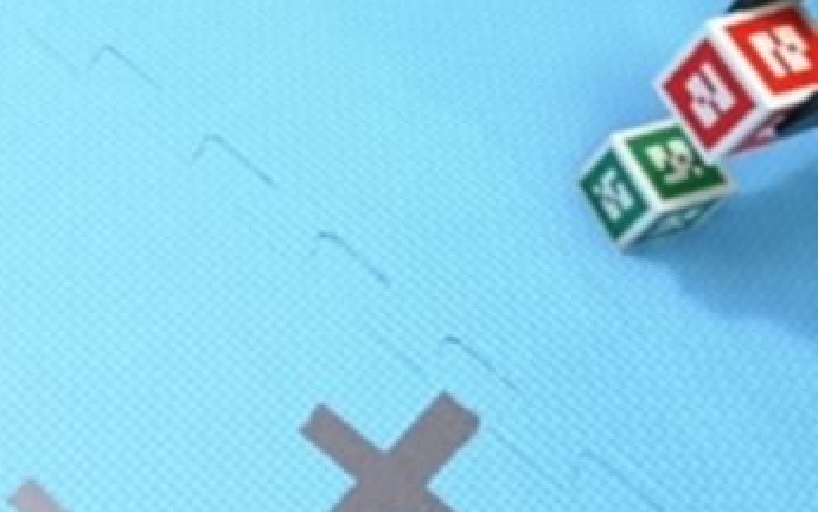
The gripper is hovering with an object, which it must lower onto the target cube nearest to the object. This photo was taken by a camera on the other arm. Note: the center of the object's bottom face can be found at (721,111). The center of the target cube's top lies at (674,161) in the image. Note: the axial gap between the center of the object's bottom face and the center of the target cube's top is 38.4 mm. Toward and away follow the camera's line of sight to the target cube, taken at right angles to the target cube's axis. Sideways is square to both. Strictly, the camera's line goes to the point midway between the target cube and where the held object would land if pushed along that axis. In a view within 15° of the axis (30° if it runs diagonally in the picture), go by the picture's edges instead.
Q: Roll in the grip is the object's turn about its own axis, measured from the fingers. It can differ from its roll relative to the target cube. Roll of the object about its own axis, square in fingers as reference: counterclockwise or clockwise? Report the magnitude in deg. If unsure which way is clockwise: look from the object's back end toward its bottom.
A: 0°
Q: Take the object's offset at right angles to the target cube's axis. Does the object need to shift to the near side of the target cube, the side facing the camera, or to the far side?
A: far
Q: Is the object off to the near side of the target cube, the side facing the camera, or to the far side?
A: near
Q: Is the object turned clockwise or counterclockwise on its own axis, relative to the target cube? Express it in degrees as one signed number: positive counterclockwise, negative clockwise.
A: 1
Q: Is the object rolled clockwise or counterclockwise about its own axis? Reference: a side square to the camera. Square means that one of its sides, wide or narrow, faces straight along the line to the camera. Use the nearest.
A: Clockwise
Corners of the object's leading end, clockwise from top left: (650,83), (734,59), (793,139), (707,166)
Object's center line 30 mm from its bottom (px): (778,56)
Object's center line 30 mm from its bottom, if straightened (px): (777,55)
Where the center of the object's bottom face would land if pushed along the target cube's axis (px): (660,172)
